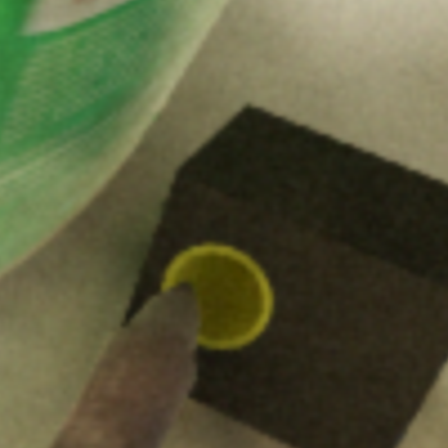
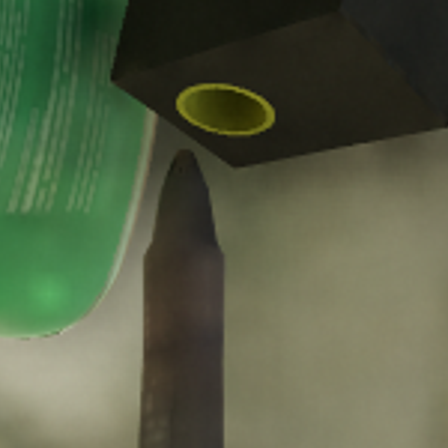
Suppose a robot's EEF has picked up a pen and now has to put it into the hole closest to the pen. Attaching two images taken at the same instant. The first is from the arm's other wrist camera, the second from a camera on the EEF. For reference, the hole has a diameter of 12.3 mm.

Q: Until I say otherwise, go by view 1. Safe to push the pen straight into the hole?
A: No. Tilt the pen's back end 6 degrees left and 7 degrees up in the image, pivoting on its leading end. Move the pen 2 mm right and 4 mm down in the image. Then push it straight in.
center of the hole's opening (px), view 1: (215, 297)
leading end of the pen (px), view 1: (185, 290)
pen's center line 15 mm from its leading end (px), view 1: (150, 359)
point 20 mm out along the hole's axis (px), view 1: (158, 365)
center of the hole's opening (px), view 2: (225, 110)
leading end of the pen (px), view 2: (184, 153)
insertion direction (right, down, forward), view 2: [0.20, -0.95, 0.23]
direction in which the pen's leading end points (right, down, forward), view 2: [0.04, -0.97, 0.25]
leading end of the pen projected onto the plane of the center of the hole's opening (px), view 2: (194, 100)
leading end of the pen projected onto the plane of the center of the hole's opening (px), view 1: (209, 263)
